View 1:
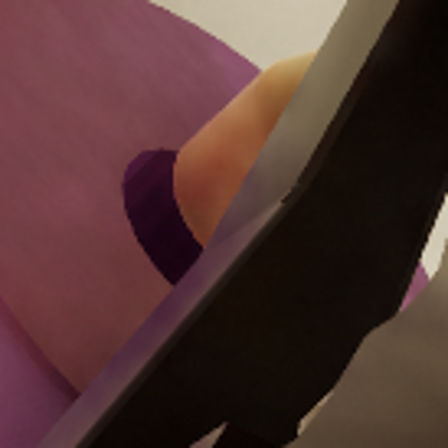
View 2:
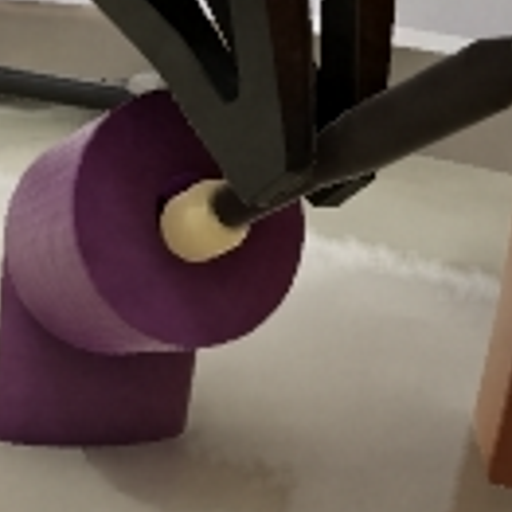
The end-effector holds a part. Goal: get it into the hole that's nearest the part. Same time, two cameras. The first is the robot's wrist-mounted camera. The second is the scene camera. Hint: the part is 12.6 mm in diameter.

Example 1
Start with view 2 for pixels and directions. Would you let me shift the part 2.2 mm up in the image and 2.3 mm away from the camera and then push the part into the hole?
No. Tilt the part's rear end 5° down in the image and 4° towards the camera, pivoting on its leading end. Then make that move, and slide it straight in.
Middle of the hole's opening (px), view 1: (211, 238)
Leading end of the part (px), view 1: (234, 219)
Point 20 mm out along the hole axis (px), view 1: (397, 62)
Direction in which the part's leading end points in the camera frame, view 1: [-0.63, 0.61, 0.49]
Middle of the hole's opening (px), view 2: (194, 215)
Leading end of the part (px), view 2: (188, 229)
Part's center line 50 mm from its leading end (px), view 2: (345, 149)
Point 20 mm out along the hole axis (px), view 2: (246, 198)
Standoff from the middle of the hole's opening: 0.5 mm
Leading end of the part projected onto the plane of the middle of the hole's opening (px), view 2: (187, 229)
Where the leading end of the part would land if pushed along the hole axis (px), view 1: (229, 224)
